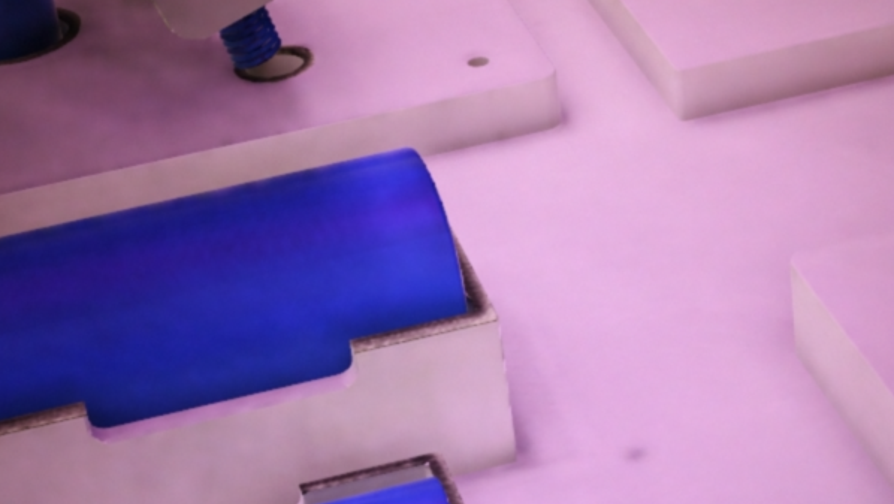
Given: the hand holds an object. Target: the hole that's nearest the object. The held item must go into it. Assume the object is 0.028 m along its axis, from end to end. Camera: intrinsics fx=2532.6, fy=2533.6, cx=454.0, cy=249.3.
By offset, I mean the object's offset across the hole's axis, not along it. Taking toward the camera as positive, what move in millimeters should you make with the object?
-4 mm

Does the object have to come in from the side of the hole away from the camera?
No

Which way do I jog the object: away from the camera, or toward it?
away

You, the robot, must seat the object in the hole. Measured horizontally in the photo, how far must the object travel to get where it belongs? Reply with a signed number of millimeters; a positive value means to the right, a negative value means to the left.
+2 mm

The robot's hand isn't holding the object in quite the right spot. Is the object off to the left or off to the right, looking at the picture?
It's off to the left.

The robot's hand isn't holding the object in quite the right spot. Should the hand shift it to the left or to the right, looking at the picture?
It should shift it to the right.

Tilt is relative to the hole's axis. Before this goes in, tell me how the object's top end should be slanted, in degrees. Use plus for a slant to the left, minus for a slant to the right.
-13°
